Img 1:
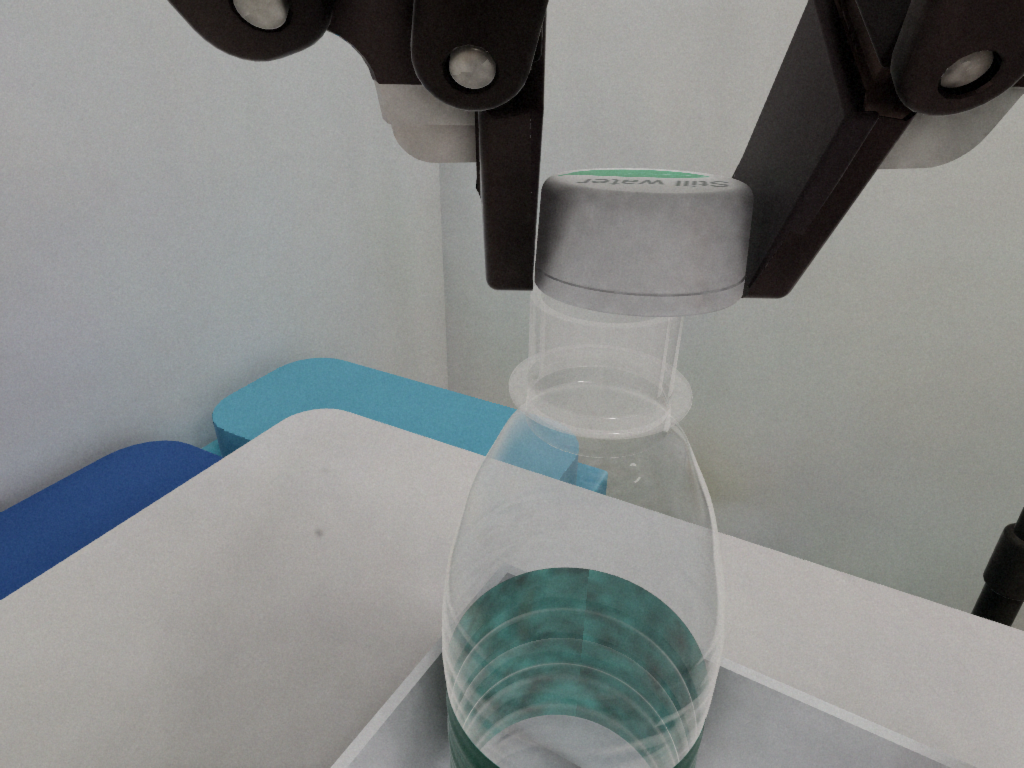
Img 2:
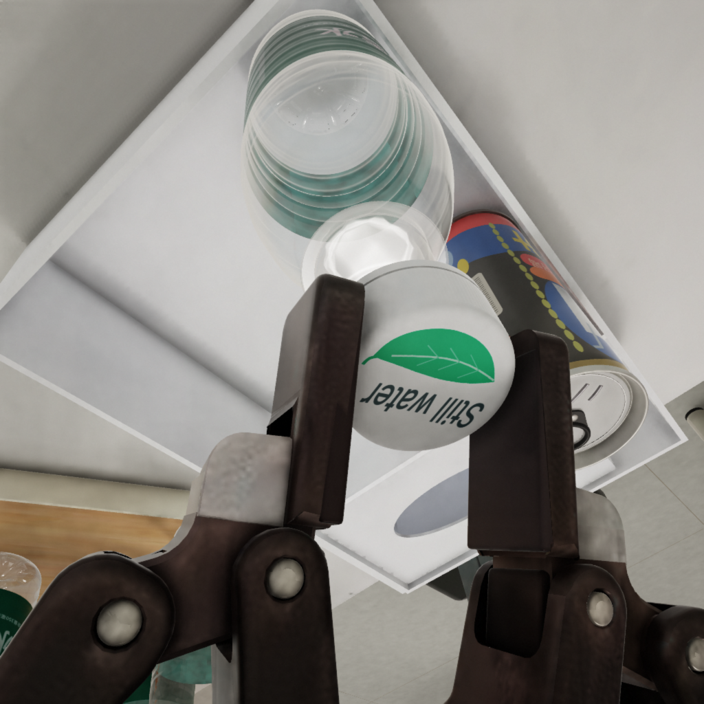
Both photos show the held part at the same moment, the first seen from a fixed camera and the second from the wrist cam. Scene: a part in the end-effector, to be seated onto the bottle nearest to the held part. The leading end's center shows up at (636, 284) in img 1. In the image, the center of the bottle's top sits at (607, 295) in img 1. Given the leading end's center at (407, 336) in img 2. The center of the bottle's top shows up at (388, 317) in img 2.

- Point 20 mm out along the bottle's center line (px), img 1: (617, 170)

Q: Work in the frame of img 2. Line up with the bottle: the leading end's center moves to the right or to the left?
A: Left

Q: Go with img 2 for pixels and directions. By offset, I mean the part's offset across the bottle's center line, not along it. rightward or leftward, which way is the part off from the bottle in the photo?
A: rightward
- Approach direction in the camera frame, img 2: [-0.12, -0.61, 0.78]
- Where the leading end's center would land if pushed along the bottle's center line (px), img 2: (405, 329)

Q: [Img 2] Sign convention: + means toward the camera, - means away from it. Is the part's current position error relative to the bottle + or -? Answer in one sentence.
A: The error is -.

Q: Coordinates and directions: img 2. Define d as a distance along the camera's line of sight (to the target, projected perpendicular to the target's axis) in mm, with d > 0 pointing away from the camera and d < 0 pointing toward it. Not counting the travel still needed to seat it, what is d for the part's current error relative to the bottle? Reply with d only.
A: 4.0
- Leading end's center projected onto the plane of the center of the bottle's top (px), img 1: (634, 299)
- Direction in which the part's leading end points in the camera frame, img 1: [-0.02, 0.91, 0.42]

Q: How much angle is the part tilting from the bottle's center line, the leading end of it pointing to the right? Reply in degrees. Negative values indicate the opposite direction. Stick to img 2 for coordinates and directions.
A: -3

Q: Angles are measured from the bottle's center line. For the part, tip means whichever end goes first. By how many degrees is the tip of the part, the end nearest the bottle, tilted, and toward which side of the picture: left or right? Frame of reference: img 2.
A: 3° to the left
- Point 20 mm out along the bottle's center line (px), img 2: (409, 384)

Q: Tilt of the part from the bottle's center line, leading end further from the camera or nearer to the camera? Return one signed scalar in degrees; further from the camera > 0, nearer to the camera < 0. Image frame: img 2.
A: 4

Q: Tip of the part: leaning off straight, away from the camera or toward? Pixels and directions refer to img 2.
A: Away
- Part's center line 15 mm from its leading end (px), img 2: (427, 382)
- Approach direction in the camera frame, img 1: [-0.01, 0.87, 0.49]
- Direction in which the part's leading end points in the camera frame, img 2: [-0.15, -0.54, 0.83]

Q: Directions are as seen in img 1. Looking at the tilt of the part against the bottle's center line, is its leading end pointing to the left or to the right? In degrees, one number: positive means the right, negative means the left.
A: 1

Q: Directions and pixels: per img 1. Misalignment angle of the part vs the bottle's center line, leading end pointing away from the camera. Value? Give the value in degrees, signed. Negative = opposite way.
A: -5

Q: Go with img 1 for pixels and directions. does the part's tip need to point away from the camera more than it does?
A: yes
